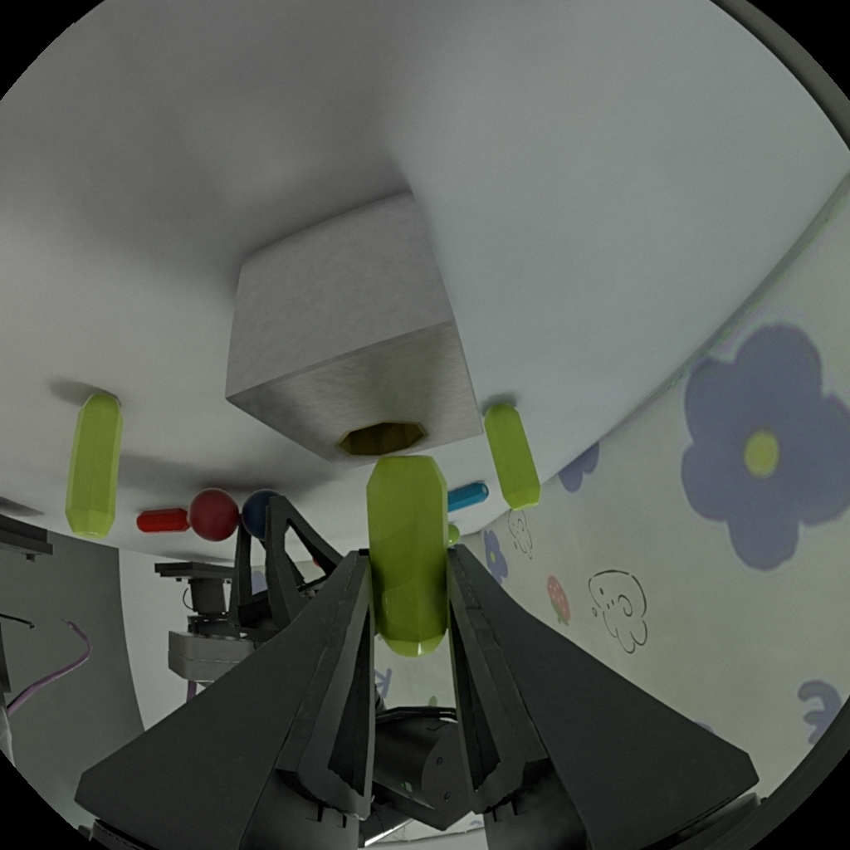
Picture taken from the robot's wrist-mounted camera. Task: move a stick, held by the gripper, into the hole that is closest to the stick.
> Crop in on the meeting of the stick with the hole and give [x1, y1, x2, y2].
[240, 390, 610, 760]
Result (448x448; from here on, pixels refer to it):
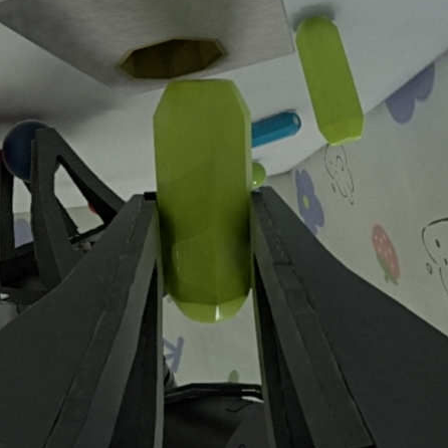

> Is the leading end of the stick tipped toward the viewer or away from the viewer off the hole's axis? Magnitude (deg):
Toward, 22 degrees

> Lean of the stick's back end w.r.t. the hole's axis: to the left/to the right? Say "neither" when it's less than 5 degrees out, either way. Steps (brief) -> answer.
Leading end at [201, 80]
50 mm back along its center line: [210, 301]
If it were straight, that would be at [250, 330]
The difference has a component of 34.2 px to the left
At about 4.93 px/mm, that's 34.2 / 4.93 = 6.9 mm
Its back end leans asin(6.9 / 50) = 8° that way, so its leading end points to the right
So: Left

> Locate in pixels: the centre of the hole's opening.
[171, 61]

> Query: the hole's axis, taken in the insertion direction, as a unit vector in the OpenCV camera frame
[-0.19, -0.90, 0.39]

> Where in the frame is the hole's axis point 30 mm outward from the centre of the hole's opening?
[197, 208]

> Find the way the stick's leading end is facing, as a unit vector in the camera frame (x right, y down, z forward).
[-0.03, -1.00, 0.03]

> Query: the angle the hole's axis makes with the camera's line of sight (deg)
68 degrees

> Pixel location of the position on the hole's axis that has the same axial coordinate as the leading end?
[175, 84]

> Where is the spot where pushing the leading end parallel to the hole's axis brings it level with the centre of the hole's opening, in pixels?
[196, 57]

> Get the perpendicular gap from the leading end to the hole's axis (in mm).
5.2 mm
